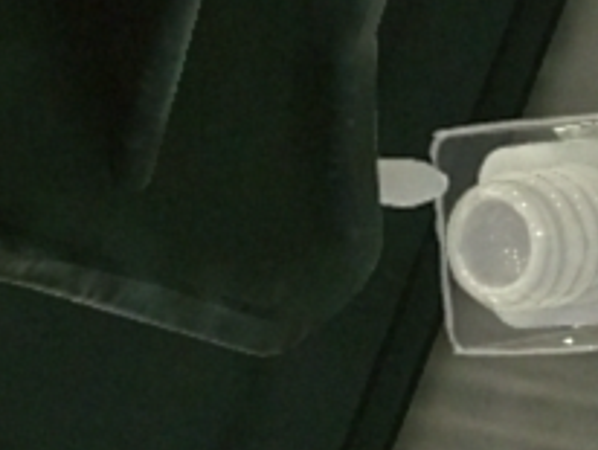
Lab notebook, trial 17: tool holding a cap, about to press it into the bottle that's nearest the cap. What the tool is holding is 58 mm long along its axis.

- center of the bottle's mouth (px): (493, 244)
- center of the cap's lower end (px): (436, 185)
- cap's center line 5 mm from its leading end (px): (401, 182)
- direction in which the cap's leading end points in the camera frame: [0.54, 0.05, 0.84]
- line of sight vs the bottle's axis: 36.5 degrees

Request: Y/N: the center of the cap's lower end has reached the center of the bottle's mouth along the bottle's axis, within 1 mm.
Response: yes
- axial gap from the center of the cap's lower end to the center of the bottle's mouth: 0.6 mm
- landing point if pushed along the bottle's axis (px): (440, 184)
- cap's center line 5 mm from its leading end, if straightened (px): (400, 189)

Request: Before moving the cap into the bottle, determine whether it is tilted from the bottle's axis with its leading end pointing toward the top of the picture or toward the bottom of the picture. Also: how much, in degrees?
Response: down, 5.8 degrees

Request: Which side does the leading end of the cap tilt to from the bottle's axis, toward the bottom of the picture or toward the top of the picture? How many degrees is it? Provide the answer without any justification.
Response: down, 5.8 degrees

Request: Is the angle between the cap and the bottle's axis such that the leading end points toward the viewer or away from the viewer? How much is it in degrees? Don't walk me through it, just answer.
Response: away, 1.9 degrees

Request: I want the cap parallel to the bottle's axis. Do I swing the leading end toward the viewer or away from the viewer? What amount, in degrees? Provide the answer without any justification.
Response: toward, 1.9 degrees

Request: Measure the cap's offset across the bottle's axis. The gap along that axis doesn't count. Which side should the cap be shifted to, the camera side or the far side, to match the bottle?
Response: The camera side, 4.7 mm.
